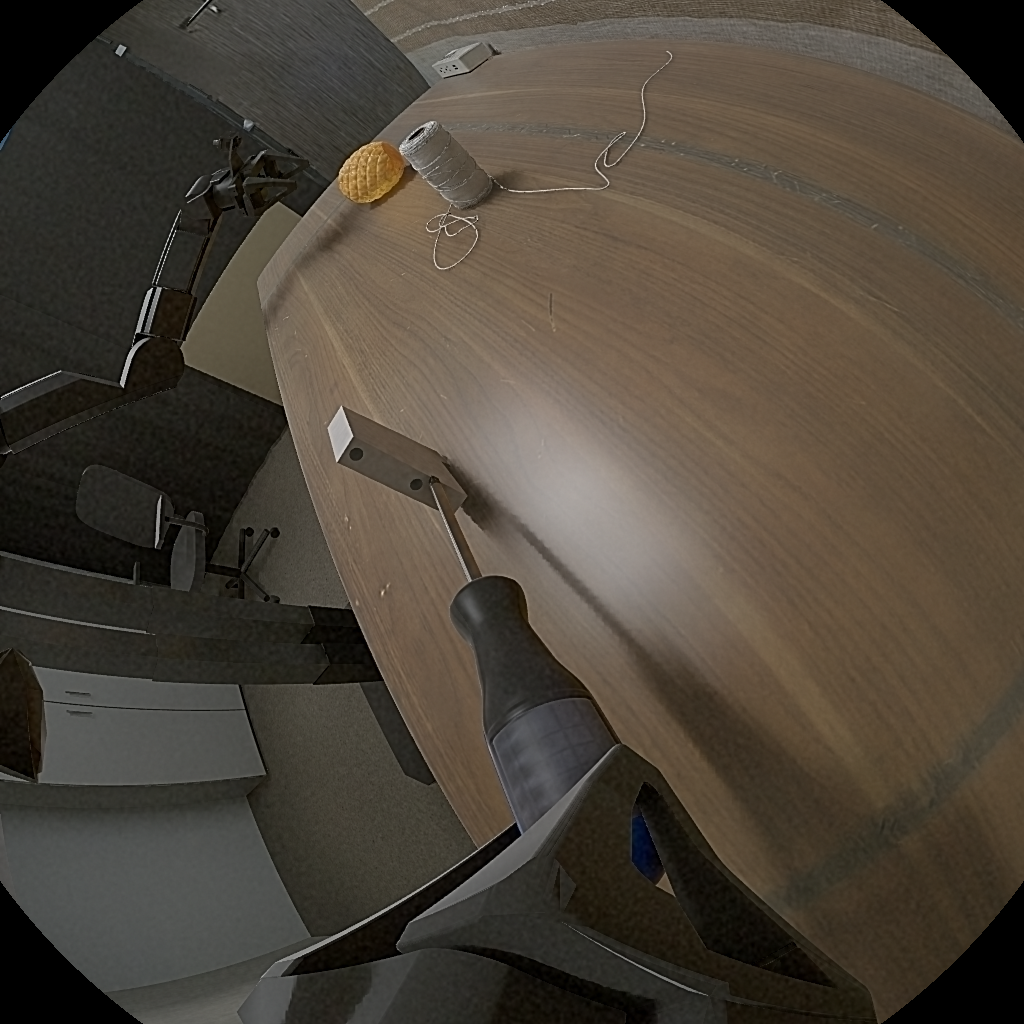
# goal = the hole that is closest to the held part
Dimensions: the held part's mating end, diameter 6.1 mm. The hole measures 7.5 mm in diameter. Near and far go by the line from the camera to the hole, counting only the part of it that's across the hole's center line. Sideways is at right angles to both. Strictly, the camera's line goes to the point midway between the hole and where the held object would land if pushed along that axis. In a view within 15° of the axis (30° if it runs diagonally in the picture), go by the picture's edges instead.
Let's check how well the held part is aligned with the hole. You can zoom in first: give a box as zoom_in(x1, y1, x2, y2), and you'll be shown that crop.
zoom_in(390, 430, 490, 530)
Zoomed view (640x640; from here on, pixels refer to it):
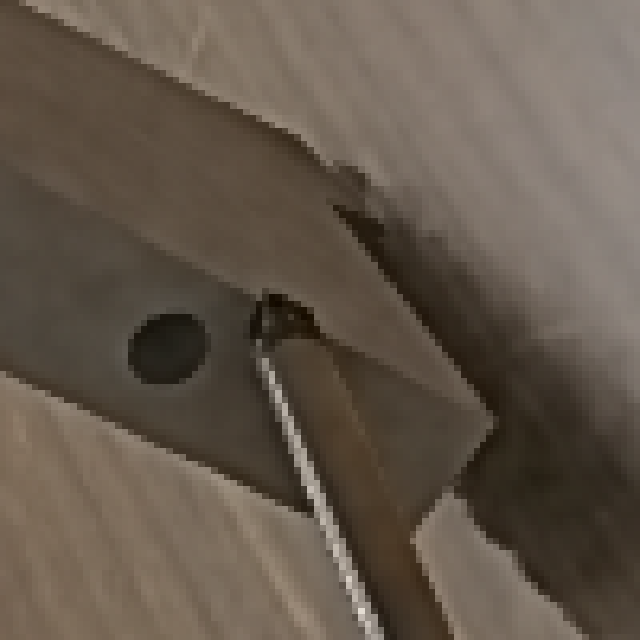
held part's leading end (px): (268, 297)
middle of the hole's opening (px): (168, 348)
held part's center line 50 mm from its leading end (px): (387, 591)
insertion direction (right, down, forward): [-0.45, -0.51, 0.73]
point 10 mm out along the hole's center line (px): (201, 403)
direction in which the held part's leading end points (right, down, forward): [-0.33, -0.50, 0.80]
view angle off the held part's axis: 27°
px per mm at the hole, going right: 11.3
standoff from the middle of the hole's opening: 0 mm
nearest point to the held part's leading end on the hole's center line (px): (169, 350)
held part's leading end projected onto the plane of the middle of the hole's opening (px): (266, 295)
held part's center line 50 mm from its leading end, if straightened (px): (477, 601)
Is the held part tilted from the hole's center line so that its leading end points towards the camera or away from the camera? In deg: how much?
away, 6°
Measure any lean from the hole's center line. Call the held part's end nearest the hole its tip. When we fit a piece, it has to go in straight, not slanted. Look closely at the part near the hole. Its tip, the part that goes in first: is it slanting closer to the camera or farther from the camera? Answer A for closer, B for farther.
B
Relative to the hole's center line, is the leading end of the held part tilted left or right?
right
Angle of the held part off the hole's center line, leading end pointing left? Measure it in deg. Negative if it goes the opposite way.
-6
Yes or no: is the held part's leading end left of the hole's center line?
no
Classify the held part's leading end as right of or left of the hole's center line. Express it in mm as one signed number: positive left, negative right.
-10
